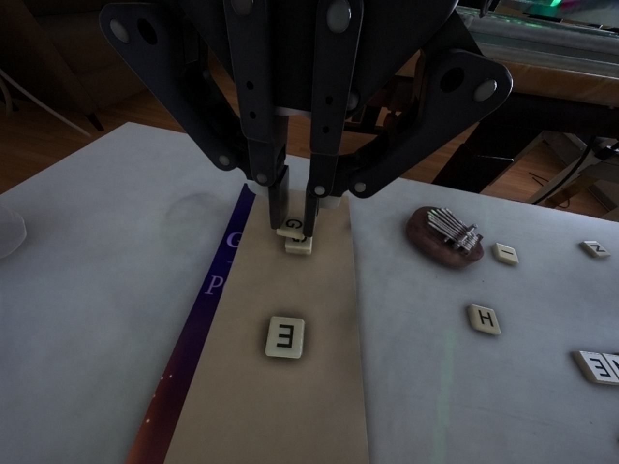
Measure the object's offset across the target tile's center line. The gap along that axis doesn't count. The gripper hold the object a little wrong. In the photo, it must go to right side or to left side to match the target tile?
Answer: Right side
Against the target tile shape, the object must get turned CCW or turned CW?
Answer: CCW
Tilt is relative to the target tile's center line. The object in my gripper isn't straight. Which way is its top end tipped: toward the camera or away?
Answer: Away from the camera.
